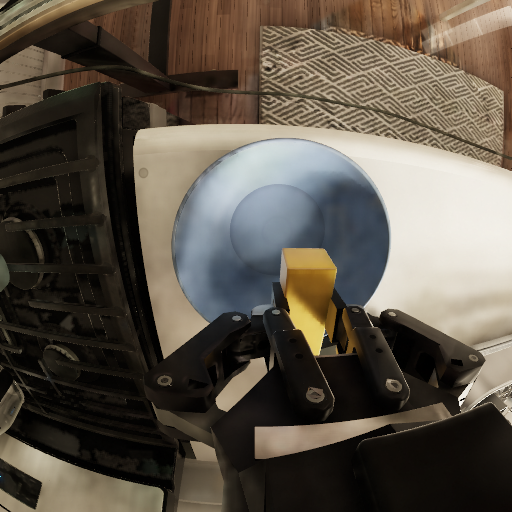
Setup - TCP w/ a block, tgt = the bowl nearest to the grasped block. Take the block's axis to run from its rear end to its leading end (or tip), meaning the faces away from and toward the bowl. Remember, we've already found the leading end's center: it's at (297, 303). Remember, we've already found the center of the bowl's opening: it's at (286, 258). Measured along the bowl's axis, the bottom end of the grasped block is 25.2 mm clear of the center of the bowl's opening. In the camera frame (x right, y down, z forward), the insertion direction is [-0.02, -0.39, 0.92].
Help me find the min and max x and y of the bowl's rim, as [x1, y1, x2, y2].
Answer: [175, 141, 388, 344]
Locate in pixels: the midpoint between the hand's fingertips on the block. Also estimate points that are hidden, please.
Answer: (300, 295)
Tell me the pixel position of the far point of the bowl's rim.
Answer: (310, 339)
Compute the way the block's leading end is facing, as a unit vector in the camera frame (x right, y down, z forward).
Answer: [-0.02, -0.42, 0.91]
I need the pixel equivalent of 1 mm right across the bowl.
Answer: 1.4
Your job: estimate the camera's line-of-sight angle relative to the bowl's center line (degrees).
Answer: 24.6 degrees
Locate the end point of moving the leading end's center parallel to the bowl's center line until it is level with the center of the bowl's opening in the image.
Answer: (292, 285)
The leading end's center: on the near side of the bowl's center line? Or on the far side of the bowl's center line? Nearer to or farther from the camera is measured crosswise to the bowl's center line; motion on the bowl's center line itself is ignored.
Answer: far side
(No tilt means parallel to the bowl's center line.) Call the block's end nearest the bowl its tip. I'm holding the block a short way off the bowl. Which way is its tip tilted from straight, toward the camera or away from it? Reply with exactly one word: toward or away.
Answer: toward
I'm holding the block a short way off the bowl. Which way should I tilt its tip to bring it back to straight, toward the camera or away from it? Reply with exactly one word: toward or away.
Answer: away
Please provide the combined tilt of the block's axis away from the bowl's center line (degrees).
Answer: 2.1 degrees
